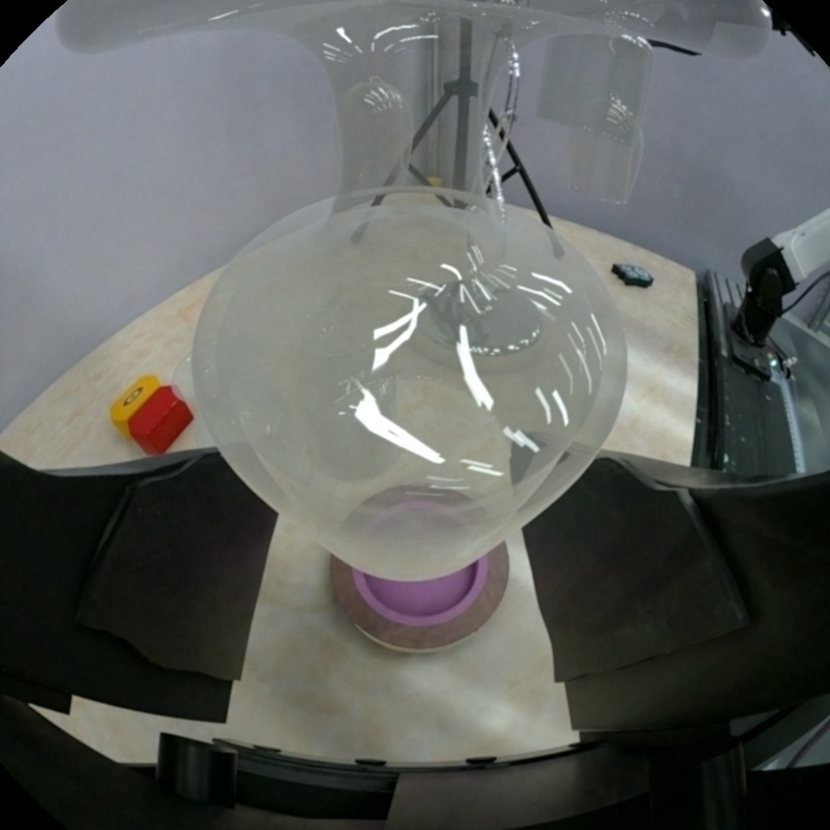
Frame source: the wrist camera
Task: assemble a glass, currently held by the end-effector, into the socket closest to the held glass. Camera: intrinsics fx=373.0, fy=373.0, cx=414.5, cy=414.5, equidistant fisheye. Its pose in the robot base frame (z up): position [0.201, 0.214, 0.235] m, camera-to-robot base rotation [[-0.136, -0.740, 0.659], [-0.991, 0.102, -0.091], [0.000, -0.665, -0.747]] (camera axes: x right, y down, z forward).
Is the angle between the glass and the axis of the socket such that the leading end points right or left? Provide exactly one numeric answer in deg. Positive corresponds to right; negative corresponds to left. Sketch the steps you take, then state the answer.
Leading end at (409,467)
50 mm back along its center line: (409,369)
If it were straight, that would be at (406,330)
The difference has a component of 4.8 px right
At about 5.16 px/mm, that's 4.8 / 5.16 = 0.9 mm
Its upper end leans asin(0.9 / 50) = 1° that way, so its leading end points left
Answer: -1
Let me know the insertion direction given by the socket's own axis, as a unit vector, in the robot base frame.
[0.00, 0.00, -1.00]
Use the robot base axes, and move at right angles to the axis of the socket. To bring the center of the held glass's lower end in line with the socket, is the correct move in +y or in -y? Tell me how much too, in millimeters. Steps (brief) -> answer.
Move right ≈ 4.5 mm, along [-0.14, -0.99, 0.00]
Move away from the camera ≈ 11.6 mm, along [0.99, -0.14, 0.00]
y: 4.5 × -0.99 + 11.6 × -0.14 = -6.1 mm
Answer: -y, 6.1 mm
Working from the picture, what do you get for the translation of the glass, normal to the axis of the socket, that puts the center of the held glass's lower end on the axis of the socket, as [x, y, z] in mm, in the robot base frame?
[10.8, -6.1, 0.0]
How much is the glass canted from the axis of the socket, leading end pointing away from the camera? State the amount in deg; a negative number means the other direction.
13
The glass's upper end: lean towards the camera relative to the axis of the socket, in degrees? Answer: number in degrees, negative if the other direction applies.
13
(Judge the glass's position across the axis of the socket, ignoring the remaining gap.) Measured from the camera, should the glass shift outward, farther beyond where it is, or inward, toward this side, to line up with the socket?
Outward
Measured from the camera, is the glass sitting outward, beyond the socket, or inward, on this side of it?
Inward
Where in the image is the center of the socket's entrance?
(419,559)
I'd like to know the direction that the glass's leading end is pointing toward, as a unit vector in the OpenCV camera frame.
[-0.02, 0.49, 0.87]
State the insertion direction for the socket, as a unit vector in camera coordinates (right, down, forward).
[0.00, 0.67, 0.75]
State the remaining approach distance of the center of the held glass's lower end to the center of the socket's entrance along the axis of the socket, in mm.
115.4 mm
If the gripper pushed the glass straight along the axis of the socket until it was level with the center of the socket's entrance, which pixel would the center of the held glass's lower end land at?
(411,578)
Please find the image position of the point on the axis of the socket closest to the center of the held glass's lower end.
(423,437)
